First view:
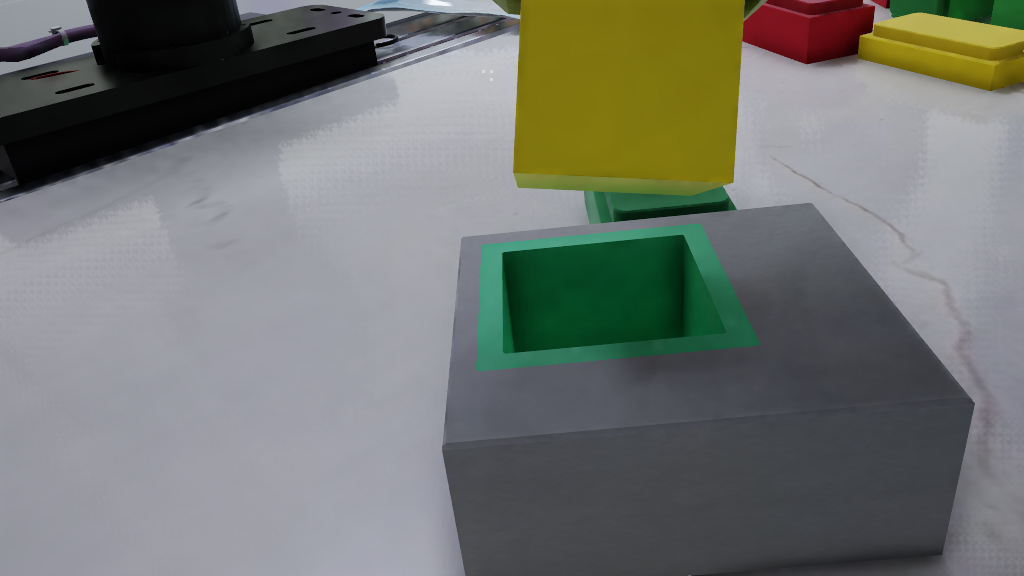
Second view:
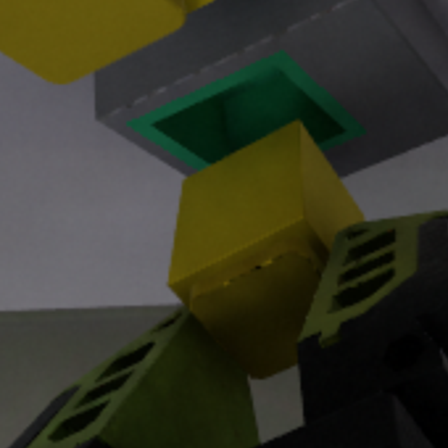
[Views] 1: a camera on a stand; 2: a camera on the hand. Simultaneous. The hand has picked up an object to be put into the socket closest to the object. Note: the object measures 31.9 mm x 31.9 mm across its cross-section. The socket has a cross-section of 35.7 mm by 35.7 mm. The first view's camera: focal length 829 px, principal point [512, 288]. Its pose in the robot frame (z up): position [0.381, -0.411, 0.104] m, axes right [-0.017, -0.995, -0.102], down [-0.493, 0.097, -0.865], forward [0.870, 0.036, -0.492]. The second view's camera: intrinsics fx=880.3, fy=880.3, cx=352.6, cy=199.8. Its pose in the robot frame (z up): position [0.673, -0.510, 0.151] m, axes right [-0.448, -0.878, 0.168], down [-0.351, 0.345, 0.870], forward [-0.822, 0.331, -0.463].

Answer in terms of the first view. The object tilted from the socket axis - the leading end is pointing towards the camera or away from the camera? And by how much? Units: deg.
Towards, 27°
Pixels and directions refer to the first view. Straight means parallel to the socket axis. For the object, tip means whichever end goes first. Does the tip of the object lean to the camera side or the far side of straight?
It leans to the camera side, by 27°.
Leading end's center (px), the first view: [612, 185]
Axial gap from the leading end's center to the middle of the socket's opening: 20.3 mm
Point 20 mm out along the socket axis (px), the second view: [262, 197]
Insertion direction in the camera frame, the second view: [-0.17, -0.87, 0.46]
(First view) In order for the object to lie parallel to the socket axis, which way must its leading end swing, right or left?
Right
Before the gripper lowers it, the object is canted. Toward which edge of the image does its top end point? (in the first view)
Right
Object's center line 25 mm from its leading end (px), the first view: [621, 30]
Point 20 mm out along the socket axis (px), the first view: [596, 183]
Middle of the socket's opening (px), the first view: [602, 288]
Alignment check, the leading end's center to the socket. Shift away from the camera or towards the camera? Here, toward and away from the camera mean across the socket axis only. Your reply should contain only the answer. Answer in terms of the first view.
Away
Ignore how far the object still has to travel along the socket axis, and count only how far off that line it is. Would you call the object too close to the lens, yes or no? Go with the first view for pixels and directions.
Yes
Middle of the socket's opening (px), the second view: [252, 128]
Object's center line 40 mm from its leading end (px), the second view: [276, 308]
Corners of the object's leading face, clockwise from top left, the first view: [512, 172], [734, 182], [692, 195], [517, 187]
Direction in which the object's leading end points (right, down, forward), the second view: [-0.08, -0.56, 0.82]
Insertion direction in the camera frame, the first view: [0.10, 0.86, 0.49]
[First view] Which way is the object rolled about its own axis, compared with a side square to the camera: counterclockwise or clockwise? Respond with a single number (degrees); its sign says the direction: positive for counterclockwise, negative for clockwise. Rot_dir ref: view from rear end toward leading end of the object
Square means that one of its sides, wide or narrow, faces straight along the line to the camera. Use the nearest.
5
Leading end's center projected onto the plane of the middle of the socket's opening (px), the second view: [265, 128]
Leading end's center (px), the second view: [275, 198]
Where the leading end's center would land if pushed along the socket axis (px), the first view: [617, 292]
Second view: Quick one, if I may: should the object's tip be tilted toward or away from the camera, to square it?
Toward
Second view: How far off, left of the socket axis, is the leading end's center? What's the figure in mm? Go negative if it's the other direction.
-3.2
